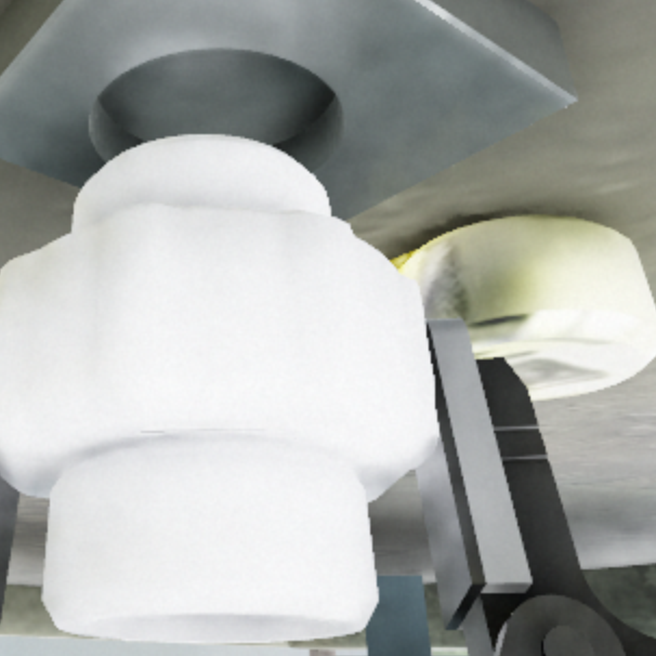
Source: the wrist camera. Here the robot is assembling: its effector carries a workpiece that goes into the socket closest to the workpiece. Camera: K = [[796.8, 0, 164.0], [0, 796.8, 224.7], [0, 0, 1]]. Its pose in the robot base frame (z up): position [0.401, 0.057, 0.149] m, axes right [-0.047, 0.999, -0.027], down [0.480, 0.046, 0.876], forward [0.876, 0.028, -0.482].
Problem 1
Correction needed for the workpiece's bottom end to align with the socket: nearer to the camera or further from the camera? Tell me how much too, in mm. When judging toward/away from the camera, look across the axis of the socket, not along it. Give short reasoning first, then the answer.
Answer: Leading end at (200, 206), socket at (215, 134)
Gap along the axis ≈ 13.6 mm
Pushed straight in, it lands at (201, 140)
Its miss has a component of 6.7 px further from the camera
Scale that way ≈ 3.24 px/mm
Offset = 6.7 / 3.24 = 2.1 mm
Final answer: Nearer, 2.1 mm

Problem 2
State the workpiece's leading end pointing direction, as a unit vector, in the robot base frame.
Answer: [0.06, -0.02, -1.00]

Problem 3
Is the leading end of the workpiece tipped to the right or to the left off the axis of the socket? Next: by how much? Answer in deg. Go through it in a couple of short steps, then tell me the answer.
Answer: Leading end at (200, 206)
50 mm back along its center line: (206, 507)
If it were straight, that would be at (198, 511)
The difference has a component of 8.0 px to the right
At about 7.17 px/mm, that's 8.0 / 7.17 = 1.1 mm
Its tail end leans asin(1.1 / 50) = 1° that way, so its leading end points to the left
Final answer: Left, 1 deg

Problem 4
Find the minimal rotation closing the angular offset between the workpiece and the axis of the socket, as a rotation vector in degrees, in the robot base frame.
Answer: [1, 4, 0]

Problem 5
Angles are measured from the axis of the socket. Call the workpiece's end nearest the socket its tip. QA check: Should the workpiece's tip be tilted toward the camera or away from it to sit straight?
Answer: The tip should be tilted 4° toward the camera.

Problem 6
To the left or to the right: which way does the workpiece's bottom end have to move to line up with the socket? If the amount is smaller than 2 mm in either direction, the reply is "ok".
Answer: Right

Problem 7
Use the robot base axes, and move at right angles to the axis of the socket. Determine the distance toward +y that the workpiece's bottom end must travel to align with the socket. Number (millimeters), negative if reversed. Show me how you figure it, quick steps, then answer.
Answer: Move to the right ≈ 2.6 mm, along [-0.09, 1.00, 0.00]
Move further from the camera ≈ -2.1 mm, along [1.00, 0.09, 0.00]
y: 2.6 × 1.0 + -2.1 × 0.09 = 2.4 mm
Final answer: 2.4
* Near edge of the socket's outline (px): (216, 48)
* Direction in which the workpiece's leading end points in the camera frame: [0.01, -0.84, 0.54]
